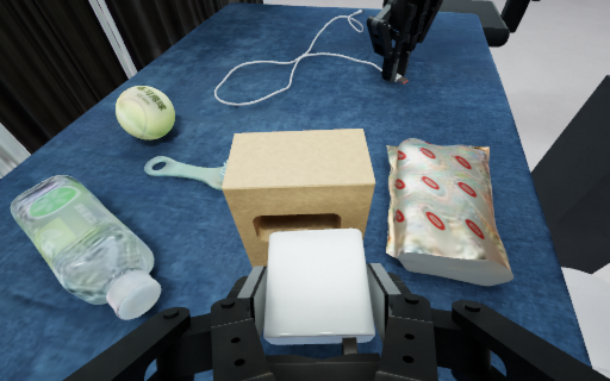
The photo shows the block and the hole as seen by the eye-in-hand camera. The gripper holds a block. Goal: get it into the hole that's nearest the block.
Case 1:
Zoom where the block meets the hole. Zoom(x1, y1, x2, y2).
zoom(220, 160, 440, 380)
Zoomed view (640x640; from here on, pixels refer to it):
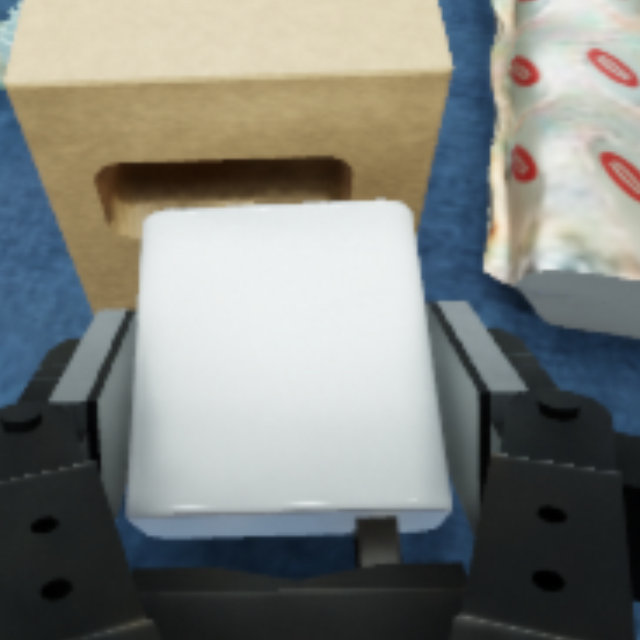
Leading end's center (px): (277, 233)
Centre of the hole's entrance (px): (225, 199)
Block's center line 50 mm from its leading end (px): (289, 520)
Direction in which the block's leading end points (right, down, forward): [-0.02, -0.82, 0.57]
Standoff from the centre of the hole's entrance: 9 mm
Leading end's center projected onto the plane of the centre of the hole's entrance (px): (276, 193)

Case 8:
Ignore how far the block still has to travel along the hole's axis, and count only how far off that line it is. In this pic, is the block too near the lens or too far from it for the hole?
Too near

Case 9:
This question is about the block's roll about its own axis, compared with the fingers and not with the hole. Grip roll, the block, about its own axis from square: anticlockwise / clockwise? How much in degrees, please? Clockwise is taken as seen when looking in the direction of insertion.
Anticlockwise, 2.0°

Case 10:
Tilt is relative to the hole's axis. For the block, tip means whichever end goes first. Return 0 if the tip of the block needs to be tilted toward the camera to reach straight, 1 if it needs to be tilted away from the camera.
1

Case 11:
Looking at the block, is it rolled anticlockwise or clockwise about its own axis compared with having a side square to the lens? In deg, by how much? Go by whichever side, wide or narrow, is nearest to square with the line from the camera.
Anticlockwise, 1.4°

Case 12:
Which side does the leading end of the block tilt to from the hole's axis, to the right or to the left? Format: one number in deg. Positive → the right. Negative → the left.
-0.2

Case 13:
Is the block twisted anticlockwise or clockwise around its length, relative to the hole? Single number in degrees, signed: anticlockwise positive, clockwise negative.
1.9

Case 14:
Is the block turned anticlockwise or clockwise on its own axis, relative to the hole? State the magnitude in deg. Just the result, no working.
Anticlockwise, 1.9°
